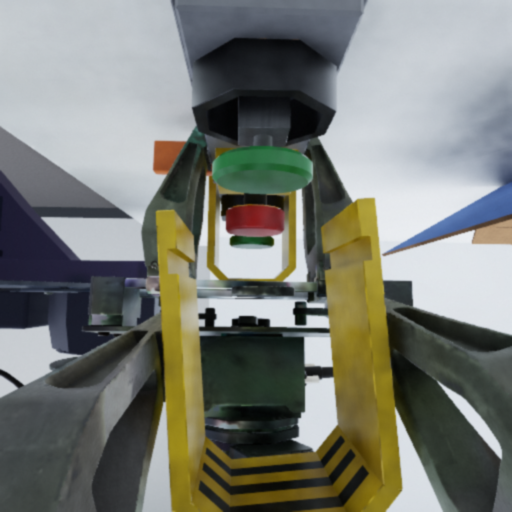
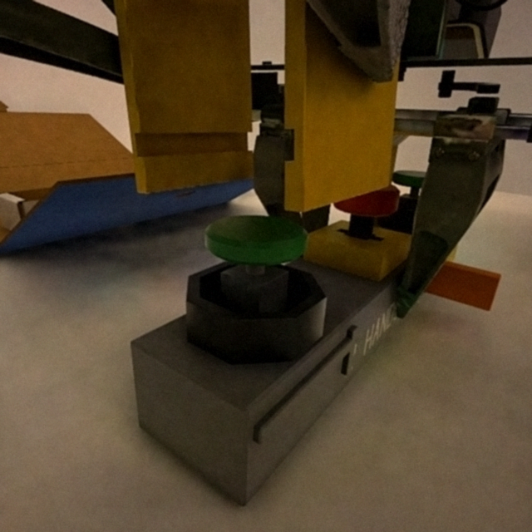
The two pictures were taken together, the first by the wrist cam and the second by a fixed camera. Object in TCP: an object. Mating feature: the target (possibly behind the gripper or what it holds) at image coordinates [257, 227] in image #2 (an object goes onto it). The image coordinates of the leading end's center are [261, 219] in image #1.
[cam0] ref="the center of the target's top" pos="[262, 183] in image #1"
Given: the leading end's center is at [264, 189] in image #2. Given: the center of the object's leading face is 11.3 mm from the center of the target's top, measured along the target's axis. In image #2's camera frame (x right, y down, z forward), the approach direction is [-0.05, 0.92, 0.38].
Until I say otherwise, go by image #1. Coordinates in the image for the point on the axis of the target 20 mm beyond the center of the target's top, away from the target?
[261, 245]
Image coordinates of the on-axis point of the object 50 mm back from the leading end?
[272, 376]
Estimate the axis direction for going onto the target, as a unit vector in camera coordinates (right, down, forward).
[0.01, -1.00, 0.10]
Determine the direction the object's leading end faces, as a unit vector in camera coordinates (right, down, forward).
[-0.07, -0.99, 0.08]
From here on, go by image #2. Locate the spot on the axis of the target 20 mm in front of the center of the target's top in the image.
[259, 160]
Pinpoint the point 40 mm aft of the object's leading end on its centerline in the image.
[262, 40]
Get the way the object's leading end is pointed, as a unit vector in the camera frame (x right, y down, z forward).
[0.02, 0.95, 0.32]
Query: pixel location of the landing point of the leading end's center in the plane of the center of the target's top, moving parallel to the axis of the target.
[263, 225]
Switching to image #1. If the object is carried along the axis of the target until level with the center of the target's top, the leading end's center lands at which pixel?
[261, 185]
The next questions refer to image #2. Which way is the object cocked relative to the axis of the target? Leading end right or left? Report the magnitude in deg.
Right, 4°
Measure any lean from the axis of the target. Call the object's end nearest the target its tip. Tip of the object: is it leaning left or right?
Right.
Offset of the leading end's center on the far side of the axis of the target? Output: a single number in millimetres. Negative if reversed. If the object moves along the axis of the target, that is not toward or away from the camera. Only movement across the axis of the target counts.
2.6
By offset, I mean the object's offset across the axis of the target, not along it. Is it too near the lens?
No
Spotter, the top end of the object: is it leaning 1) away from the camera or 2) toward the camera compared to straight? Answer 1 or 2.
1
